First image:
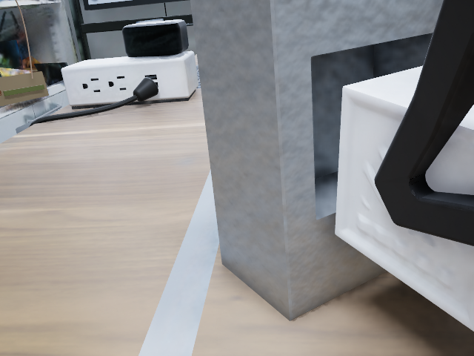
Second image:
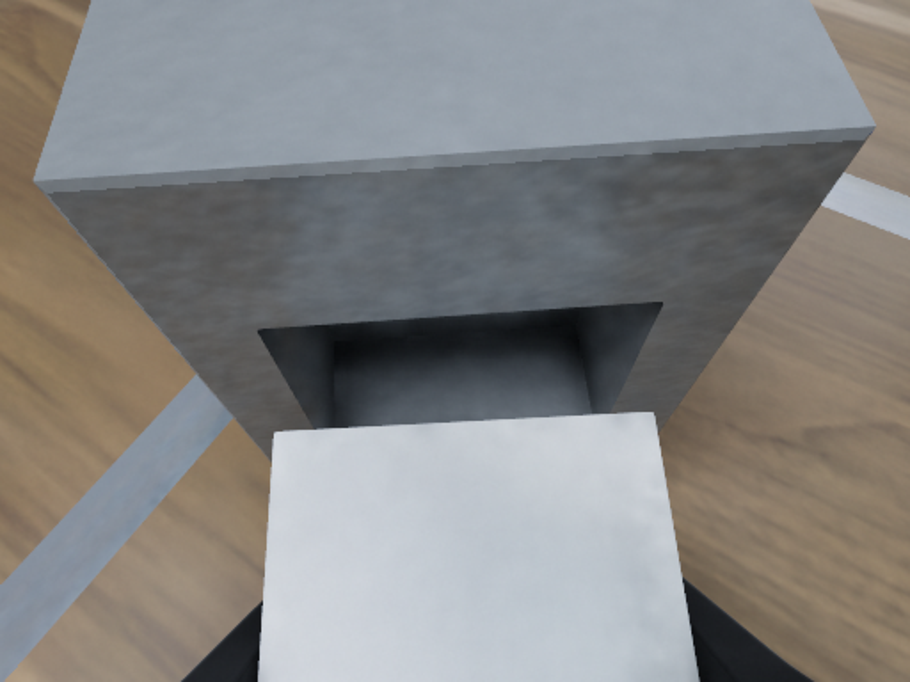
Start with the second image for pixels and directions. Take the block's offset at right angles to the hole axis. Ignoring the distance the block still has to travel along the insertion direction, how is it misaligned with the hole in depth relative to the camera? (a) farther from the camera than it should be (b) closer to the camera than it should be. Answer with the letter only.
a

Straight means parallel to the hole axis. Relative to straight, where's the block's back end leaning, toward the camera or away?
It's leaning away from the camera.
